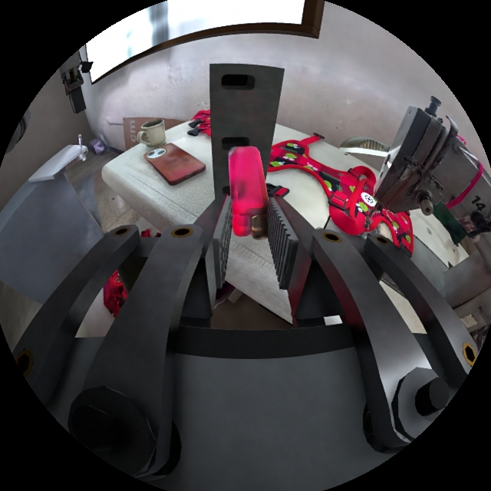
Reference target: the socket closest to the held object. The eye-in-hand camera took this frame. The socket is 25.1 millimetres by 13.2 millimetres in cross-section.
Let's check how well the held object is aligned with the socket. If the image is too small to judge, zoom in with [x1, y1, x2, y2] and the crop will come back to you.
[170, 70, 350, 250]
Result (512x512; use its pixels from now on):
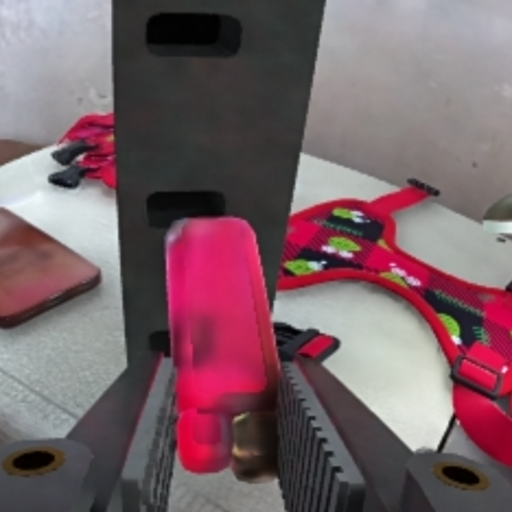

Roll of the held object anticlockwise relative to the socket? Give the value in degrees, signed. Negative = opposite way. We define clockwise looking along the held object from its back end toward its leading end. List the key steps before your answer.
Across its leading end, its midline runs from (171, 229) to (243, 227)
Matched to the socket, that would run from (171, 227) to (243, 228)
So it's rolled about 3° anticlockwise
=> 3

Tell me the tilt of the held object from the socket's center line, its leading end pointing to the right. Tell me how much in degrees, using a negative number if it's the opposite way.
7

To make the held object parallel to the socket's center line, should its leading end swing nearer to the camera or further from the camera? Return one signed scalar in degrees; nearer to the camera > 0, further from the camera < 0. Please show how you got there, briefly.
If it were straight, the held object would be seen about 28° from end-on
It's seen about 42° from end-on
Its back end leans 42 - 28 = 14° further from the camera, so its leading end points nearer to the camera
=> -14

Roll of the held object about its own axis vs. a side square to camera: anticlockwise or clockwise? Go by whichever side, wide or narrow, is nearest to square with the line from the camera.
clockwise

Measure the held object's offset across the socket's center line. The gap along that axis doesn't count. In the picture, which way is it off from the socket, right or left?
right

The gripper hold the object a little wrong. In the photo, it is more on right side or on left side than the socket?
Right side

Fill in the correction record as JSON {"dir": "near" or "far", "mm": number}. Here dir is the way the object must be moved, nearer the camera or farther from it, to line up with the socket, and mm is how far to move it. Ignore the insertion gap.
{"dir": "far", "mm": 2.3}

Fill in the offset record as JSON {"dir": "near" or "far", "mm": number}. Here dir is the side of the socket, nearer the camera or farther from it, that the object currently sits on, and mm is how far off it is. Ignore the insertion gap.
{"dir": "near", "mm": 2.3}

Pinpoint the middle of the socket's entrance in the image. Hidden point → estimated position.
(185, 209)

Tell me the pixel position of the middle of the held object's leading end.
(208, 227)

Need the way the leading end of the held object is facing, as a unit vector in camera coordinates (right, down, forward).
[-0.09, -0.95, 0.29]

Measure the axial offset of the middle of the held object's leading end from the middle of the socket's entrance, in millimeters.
20.9

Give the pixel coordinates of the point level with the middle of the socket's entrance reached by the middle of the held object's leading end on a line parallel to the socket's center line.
(198, 199)

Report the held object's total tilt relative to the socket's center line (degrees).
15
